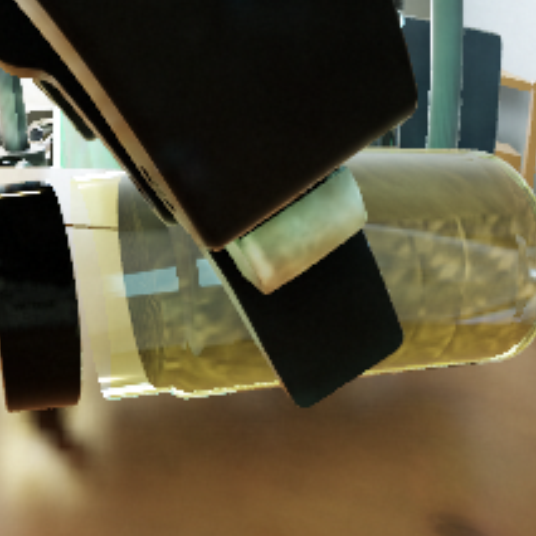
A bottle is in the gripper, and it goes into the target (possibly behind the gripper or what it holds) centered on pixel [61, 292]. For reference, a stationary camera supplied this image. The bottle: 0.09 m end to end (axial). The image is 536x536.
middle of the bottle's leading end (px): (89, 288)
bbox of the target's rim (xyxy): [44, 185, 81, 398]
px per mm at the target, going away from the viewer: 0.6
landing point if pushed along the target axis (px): (68, 290)
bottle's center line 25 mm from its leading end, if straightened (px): (222, 277)
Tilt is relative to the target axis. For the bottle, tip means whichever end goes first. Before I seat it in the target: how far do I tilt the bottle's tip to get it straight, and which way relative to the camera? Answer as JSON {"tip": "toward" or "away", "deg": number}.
{"tip": "toward", "deg": 3}
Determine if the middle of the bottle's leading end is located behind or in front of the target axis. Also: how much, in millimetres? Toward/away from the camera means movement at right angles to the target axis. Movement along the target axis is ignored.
Can't tell exactly from this view: probably between 20.0 mm in front and 1.0 mm in front. I'd look again from closer, or from another side.
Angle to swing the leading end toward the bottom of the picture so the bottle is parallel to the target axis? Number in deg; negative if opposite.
-2
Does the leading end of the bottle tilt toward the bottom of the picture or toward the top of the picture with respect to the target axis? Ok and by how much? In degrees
2 deg down
